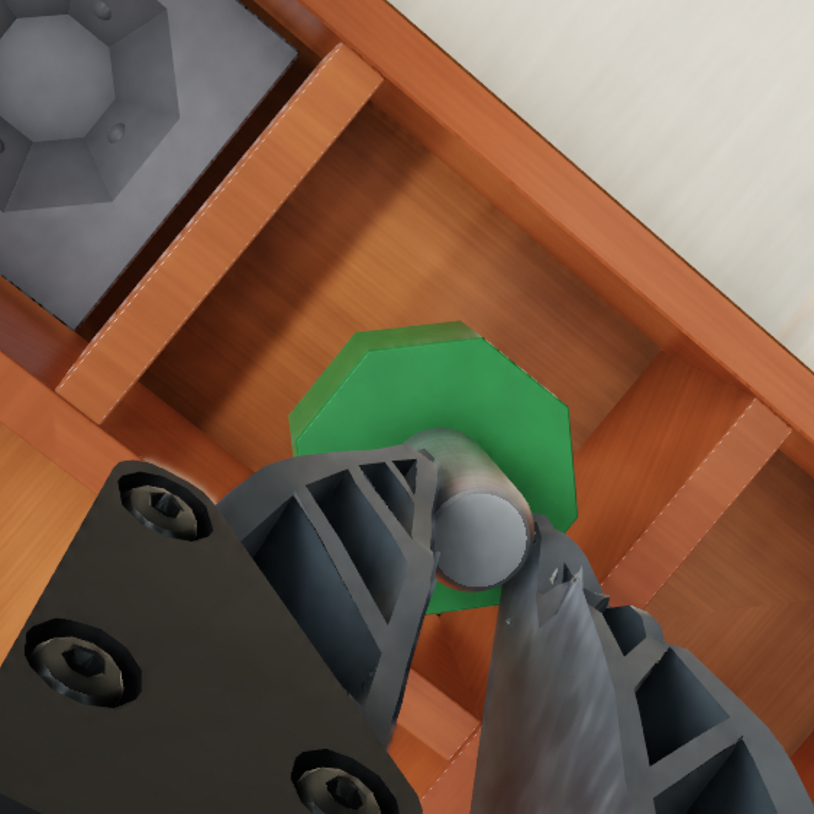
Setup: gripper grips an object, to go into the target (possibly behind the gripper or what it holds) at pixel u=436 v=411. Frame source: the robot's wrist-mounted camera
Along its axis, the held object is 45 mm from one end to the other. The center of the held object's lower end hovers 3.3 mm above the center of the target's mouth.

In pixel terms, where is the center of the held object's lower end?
(420, 450)
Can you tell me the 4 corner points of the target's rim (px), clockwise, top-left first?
(386, 76), (758, 396), (483, 724), (97, 426)
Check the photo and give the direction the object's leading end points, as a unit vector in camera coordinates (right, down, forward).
[-0.15, -0.15, 0.98]
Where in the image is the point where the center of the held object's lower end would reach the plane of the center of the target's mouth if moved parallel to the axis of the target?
(417, 446)
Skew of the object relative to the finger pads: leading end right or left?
left
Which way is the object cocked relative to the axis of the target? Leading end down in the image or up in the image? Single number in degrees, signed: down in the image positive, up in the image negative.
0
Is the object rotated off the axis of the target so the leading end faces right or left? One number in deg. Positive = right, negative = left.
-1
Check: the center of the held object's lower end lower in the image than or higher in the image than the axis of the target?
lower
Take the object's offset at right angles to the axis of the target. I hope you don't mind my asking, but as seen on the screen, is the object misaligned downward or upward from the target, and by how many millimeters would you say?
Downward, 4.2 mm
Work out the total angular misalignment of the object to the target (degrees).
1
